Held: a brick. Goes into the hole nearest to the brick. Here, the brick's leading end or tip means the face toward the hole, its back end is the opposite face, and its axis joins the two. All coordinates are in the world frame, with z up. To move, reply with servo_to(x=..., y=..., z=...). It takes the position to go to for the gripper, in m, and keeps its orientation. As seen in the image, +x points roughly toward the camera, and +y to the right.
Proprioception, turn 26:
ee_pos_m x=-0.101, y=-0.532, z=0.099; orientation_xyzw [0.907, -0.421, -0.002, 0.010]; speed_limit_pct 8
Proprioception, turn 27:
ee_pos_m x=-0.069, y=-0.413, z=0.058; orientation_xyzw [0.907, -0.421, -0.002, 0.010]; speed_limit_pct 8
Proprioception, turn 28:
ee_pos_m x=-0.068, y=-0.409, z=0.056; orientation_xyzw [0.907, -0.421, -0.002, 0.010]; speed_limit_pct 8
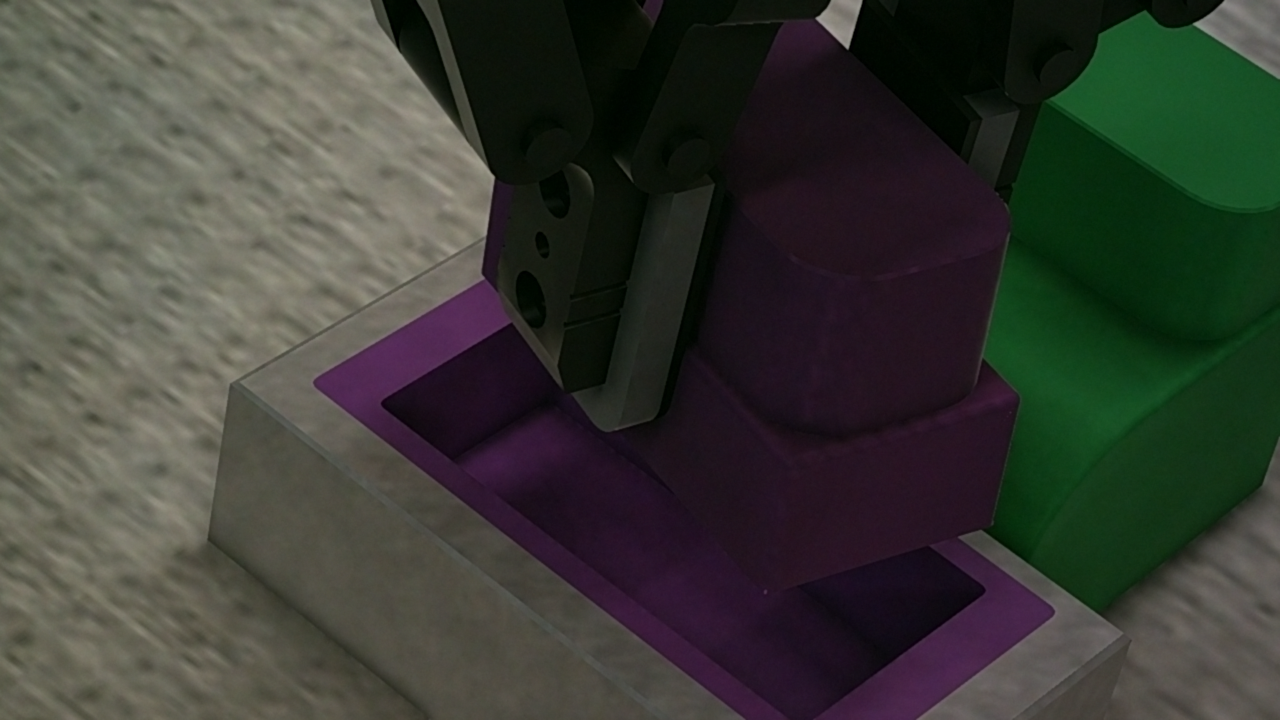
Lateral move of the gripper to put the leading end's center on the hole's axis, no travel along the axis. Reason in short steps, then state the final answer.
Now at x=-0.068, y=-0.409, z=0.056
Move by x=0.001, y=-0.003, z=0.000
x: -0.068 + 0.001 = -0.067
y: -0.409 - 0.003 = -0.412
z: 0.056 + 0.000 = 0.056
So: servo_to(x=-0.067, y=-0.412, z=0.056)
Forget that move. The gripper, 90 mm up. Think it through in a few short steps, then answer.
Now at x=-0.068, y=-0.409, z=0.056
Move by x=0.000, y=0.000, z=0.090
x: -0.068 + 0.000 = -0.068
y: -0.409 + 0.000 = -0.409
z: 0.056 + 0.090 = 0.146
So: servo_to(x=-0.068, y=-0.409, z=0.146)
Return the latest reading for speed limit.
8%
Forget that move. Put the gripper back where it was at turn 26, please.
servo_to(x=-0.101, y=-0.532, z=0.099)
